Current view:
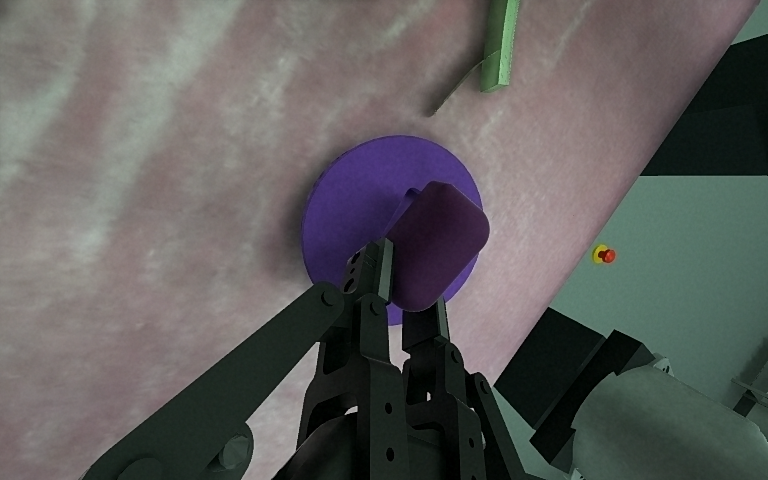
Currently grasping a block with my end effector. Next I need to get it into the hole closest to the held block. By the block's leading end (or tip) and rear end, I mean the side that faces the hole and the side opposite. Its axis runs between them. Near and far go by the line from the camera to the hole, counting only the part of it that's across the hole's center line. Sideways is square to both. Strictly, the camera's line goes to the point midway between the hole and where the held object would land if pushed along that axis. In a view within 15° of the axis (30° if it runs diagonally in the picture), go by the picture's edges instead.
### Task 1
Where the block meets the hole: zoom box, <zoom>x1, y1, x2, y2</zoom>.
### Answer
<zoom>290, 110, 500, 320</zoom>
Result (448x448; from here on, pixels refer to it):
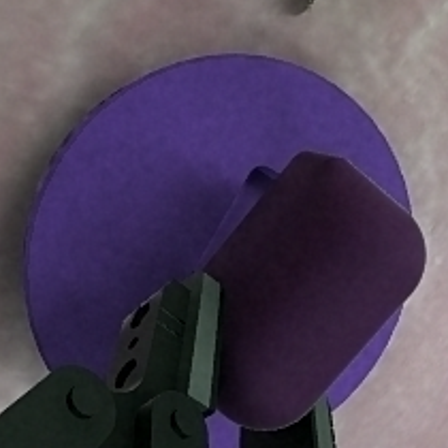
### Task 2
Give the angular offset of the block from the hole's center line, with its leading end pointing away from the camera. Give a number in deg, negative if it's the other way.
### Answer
0
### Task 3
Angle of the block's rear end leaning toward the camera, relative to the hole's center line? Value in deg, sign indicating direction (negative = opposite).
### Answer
0
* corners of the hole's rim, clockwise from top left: (257, 158), (326, 206), (224, 380), (150, 345)
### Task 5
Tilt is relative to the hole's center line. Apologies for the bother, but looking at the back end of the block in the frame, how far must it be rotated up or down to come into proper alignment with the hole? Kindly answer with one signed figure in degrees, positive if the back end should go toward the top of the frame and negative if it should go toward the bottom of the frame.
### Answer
+5°
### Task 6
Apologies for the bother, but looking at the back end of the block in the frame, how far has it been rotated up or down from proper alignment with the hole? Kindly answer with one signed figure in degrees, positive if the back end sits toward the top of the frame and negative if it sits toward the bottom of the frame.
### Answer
-5°
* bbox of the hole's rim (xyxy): [150, 158, 326, 380]
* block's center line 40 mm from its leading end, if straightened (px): (343, 315)
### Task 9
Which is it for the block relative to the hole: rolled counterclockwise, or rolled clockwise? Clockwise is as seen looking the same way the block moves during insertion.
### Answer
clockwise
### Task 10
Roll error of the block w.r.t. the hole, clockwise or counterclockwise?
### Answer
clockwise
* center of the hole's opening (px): (240, 274)
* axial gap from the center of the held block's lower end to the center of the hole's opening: 2.53 cm
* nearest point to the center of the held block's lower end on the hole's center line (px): (275, 295)
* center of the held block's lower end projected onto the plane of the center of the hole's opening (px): (228, 253)
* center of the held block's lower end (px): (261, 271)
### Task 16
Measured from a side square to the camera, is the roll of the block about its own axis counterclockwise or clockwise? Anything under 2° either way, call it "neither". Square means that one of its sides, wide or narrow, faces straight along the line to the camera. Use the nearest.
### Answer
neither
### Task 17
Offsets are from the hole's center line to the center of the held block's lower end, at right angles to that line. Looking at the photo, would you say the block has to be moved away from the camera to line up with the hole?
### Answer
Yes
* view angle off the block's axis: 27°
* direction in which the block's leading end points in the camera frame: [-0.25, -0.30, 0.92]
